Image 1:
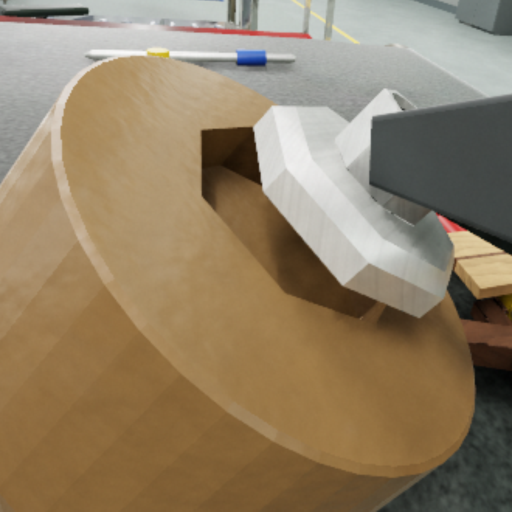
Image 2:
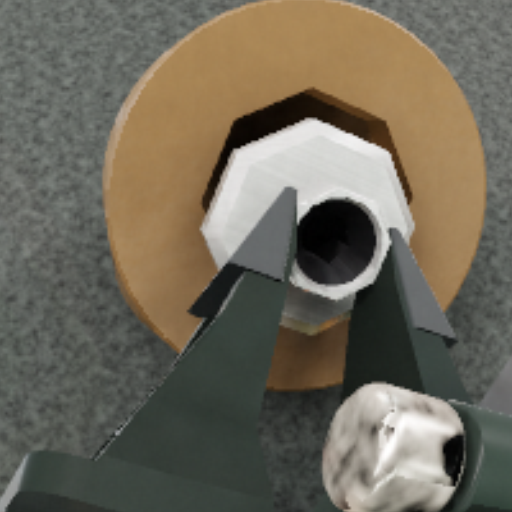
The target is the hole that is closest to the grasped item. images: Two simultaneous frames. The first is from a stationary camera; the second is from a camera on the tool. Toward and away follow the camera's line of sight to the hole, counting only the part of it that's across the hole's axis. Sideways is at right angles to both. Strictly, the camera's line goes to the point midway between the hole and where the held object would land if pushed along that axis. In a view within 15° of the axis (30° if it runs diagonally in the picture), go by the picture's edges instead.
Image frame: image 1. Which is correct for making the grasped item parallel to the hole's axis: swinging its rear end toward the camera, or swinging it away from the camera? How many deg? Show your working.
If it were straight, the grasped item would be seen about 69° from end-on
It's seen about 68° from end-on
Its rear end leans 69 - 68 = 1° toward the camera, so its leading end points away from the camera
Final answer: away, 1°
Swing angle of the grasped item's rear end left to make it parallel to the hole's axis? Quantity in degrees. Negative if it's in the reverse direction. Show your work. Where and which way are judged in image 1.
Leading end at (347, 208)
10 mm back along its center line: (382, 175)
If it were straight, that would be at (380, 174)
The difference has a component of 1.6 px right
At about 5.11 px/mm, that's 1.6 / 5.11 = 0.3 mm
Its rear end leans asin(0.3 / 10) = 2° that way, so its leading end points left
Final answer: 2
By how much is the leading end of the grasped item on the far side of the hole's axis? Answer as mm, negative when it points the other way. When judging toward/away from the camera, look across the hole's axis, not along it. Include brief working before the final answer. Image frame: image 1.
Image 1: leading end at (347, 208), hole at (304, 210)
Image 2: leading end at (306, 225), hole at (311, 199)
Let g be the gap along the axis, d the offset away from image 1's camera, and s the offset to the right in image 1
s ≈ 6.0 mm
In image 1 it looks 6.3 mm out along the axis: 0.9 g + 0.43 d - 0.01 s = 6.3
In image 2 it looks 1.0 mm out along the axis: 0.32 g + 0.94 d + 0.08 s = 1.0
Solving: g = 8.1 mm, d = -2.2 mm
Final answer: -2.2
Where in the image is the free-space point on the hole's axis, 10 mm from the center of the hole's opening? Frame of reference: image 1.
(335, 178)
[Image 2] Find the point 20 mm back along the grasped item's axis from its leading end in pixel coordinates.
(333, 242)
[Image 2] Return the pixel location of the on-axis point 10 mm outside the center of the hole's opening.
(324, 204)
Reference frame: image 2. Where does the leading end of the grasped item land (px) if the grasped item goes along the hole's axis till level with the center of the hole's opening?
(296, 221)
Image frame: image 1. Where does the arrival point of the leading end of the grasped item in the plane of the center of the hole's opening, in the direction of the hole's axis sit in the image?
(321, 234)
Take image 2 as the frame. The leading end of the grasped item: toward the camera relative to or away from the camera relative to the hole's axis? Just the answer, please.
toward
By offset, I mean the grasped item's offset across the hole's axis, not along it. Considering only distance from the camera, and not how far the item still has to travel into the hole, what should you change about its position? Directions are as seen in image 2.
Move it farther from the camera
